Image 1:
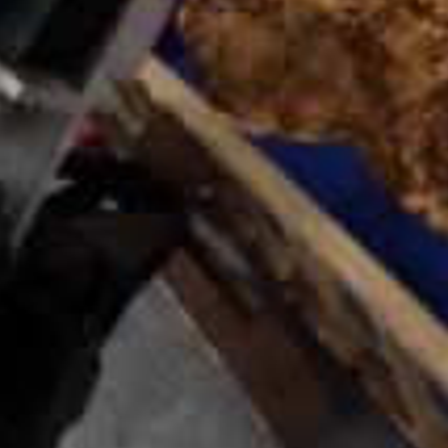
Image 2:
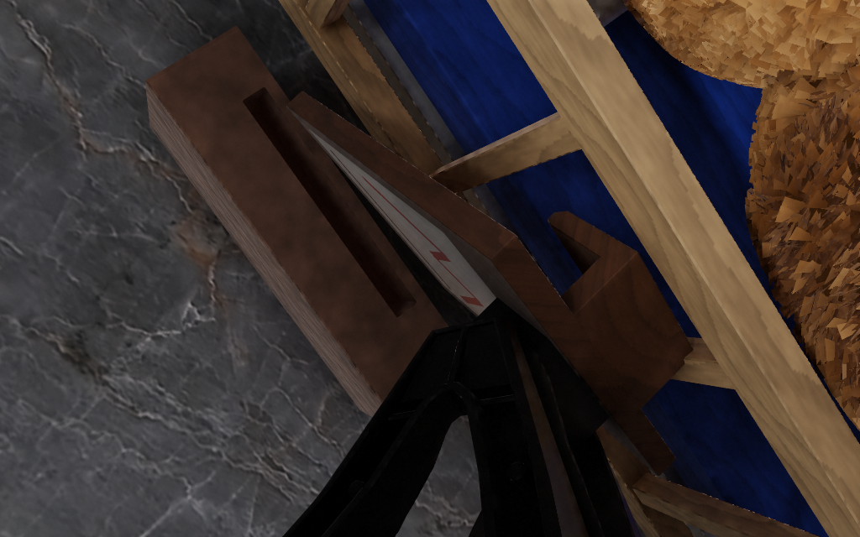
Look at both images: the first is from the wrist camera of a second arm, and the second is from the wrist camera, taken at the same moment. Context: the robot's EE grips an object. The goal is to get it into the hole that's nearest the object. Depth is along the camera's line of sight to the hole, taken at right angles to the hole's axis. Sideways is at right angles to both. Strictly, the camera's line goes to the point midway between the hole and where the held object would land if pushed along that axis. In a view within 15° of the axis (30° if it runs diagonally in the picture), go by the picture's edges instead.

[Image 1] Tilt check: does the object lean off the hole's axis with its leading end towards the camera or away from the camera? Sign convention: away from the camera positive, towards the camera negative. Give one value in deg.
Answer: 29
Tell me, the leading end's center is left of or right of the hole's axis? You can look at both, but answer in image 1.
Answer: Right
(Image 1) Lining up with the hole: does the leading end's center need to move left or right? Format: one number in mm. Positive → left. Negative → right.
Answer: 5.3
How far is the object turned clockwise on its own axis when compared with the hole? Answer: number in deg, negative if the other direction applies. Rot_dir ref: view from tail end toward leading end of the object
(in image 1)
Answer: -11
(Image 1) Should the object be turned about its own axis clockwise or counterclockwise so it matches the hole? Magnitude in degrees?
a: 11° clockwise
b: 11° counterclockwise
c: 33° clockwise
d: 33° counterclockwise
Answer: a
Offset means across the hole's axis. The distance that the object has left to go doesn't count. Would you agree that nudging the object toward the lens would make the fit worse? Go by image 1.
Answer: Yes
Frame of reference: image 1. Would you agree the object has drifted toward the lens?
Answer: Yes
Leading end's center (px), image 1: (206, 234)
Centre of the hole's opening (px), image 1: (214, 273)
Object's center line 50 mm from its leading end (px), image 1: (180, 198)
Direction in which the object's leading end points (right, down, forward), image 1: [0.15, 0.16, 0.98]
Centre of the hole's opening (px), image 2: (332, 204)
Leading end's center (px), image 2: (381, 200)
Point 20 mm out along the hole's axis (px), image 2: (348, 196)
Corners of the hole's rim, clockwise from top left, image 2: (242, 100), (264, 86), (417, 302), (397, 318)
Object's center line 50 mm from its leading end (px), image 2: (491, 289)
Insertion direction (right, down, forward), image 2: [-0.31, 0.03, 0.95]
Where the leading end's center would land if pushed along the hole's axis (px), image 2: (357, 211)
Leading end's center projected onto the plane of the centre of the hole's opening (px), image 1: (228, 273)
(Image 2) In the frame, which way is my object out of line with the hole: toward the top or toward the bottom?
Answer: bottom
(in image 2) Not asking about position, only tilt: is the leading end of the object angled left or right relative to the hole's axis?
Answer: Left
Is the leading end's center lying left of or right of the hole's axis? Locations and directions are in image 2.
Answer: Right
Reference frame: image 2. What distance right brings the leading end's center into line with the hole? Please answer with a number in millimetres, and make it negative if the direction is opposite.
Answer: -7.0
